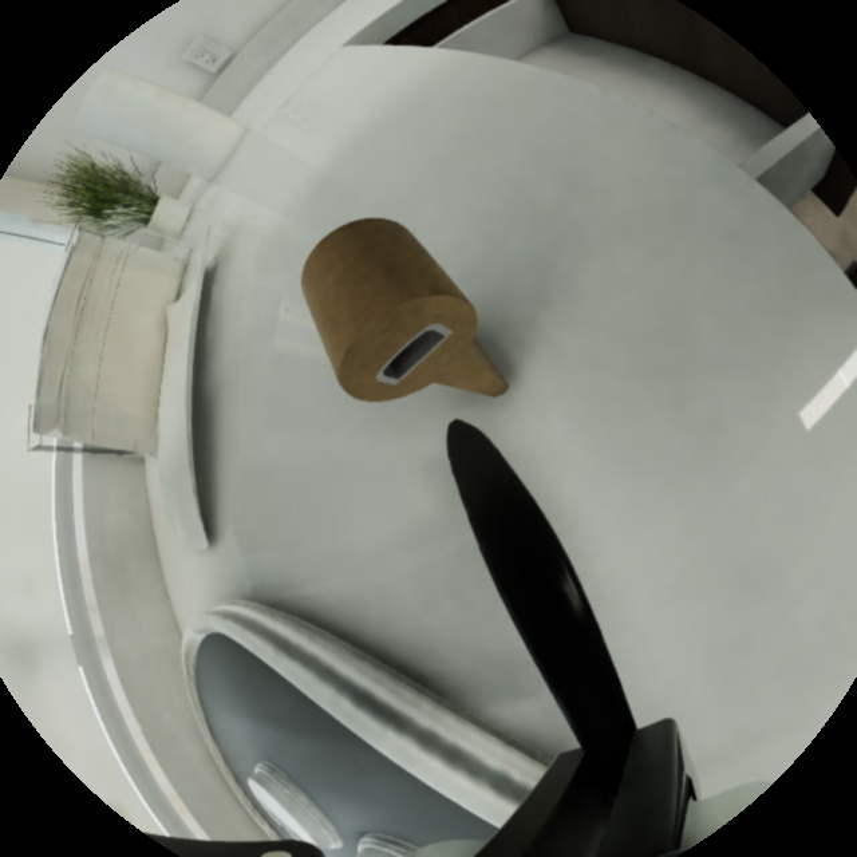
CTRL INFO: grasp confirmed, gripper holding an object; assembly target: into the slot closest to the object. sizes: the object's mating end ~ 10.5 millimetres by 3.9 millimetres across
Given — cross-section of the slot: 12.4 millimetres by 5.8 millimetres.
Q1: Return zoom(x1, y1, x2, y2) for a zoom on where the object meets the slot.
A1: zoom(260, 230, 630, 600)
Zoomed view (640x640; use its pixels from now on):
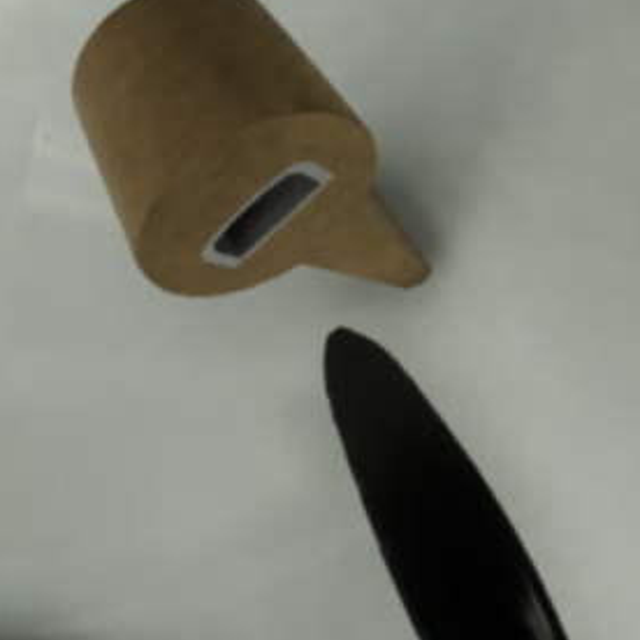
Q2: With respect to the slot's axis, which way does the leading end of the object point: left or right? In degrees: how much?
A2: right, 1°
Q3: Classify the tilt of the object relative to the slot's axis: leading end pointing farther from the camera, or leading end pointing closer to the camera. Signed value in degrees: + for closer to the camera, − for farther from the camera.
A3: -2
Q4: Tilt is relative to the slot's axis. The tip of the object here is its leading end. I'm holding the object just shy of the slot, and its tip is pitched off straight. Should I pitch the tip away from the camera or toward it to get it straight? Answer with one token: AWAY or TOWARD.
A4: TOWARD
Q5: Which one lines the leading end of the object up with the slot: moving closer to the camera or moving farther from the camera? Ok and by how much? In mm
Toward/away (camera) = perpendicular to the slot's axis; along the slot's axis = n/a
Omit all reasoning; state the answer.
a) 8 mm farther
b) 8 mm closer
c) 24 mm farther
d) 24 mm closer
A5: b
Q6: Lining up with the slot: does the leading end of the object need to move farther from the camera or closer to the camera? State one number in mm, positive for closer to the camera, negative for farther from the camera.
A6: 8
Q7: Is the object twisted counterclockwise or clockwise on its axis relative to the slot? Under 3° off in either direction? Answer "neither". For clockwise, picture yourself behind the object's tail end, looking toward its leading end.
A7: clockwise
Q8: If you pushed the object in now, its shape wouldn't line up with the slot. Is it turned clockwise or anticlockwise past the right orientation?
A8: It's turned clockwise past it.
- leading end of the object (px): x=335, y=331
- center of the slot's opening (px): x=263, y=215
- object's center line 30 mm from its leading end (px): x=474, y=589
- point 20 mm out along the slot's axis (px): x=360, y=381
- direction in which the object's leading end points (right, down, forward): [-0.42, -0.82, 0.38]
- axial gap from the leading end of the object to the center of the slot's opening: 12 mm
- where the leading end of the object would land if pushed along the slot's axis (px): x=286, y=247
